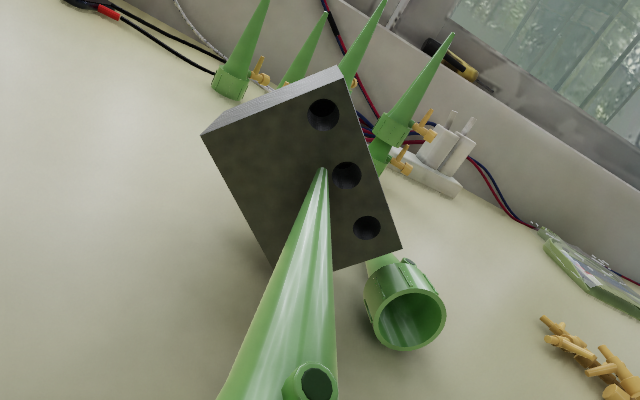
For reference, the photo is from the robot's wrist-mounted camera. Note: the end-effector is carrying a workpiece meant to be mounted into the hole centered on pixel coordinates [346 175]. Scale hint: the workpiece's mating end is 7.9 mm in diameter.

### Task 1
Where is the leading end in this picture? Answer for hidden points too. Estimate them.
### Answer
[322, 170]
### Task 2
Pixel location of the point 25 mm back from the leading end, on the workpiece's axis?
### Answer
[314, 215]
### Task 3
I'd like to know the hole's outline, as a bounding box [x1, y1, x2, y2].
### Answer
[331, 161, 361, 189]
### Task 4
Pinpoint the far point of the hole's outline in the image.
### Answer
[348, 189]
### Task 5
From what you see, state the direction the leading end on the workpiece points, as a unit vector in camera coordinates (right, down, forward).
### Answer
[0.10, -0.57, 0.81]
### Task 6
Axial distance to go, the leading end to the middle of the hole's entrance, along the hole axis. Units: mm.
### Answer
2 mm
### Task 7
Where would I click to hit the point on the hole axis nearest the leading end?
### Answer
[347, 178]
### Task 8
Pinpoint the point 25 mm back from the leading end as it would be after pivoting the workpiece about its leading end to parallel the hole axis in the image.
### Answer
[324, 203]
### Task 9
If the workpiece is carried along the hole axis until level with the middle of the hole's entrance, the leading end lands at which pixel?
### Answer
[322, 168]
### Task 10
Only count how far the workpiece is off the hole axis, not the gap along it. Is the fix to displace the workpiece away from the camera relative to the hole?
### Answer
Yes
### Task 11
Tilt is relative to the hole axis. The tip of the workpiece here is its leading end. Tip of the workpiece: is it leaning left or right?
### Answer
Right.
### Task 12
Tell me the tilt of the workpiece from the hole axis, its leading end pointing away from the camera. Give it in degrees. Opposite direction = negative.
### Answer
-8.3
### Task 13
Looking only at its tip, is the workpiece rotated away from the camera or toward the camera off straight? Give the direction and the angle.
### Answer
Toward the camera, 8.3°
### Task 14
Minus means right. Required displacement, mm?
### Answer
-8 mm
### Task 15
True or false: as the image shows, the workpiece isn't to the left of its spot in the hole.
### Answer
False
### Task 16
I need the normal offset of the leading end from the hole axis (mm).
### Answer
9
